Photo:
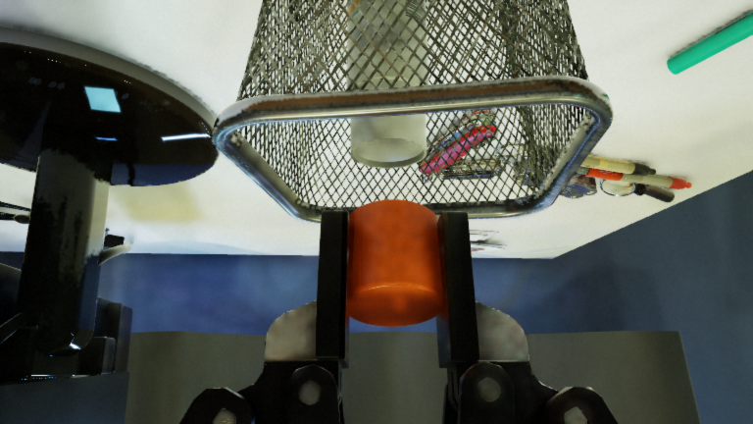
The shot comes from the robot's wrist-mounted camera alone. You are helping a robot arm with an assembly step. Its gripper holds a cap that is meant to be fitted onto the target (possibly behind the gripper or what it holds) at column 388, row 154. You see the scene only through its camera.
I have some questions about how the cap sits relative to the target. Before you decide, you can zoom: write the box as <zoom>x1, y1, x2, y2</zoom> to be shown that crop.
<zoom>240, 110, 510, 380</zoom>
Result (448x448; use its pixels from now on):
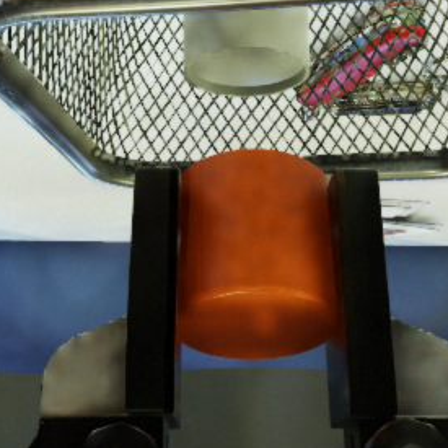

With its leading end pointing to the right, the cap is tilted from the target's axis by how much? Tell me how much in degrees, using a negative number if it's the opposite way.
-1

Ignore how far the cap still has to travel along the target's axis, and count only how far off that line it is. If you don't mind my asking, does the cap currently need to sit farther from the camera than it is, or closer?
farther

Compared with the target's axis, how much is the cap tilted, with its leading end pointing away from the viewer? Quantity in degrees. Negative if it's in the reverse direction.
18

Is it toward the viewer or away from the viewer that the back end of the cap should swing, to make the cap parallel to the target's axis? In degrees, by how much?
18° away
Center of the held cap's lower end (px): [251, 194]
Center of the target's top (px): [246, 73]
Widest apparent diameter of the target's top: 127 px
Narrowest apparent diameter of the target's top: 50 px
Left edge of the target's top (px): [182, 75]
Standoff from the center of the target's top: 25 mm
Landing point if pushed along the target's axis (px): [249, 62]
